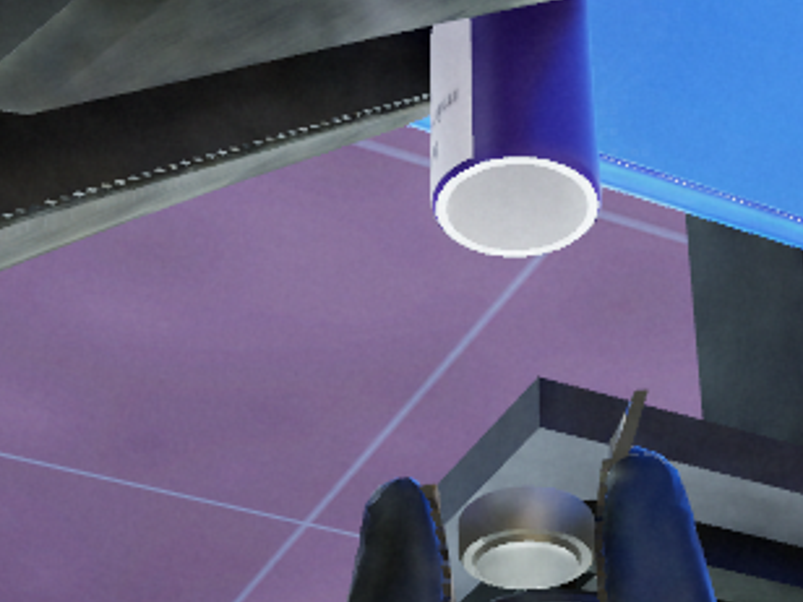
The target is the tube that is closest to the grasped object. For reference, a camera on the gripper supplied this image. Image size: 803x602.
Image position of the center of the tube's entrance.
(517, 207)
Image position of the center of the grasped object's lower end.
(526, 517)
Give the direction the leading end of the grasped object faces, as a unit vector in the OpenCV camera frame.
[-0.02, -0.77, 0.64]
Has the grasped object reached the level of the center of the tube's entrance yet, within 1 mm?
No
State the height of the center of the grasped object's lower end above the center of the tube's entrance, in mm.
29.9 mm
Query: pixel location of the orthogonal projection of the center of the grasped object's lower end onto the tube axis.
(524, 566)
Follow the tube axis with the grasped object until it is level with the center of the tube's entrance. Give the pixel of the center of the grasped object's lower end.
(518, 152)
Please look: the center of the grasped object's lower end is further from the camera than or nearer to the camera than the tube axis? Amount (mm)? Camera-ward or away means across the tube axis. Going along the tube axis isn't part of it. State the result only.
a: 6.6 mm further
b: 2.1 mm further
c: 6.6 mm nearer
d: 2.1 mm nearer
c
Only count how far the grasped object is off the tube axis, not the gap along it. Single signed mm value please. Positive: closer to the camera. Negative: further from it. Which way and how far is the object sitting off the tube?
6.6
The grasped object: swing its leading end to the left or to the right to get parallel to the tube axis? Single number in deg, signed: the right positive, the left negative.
0
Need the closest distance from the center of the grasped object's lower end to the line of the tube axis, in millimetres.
6.6 mm
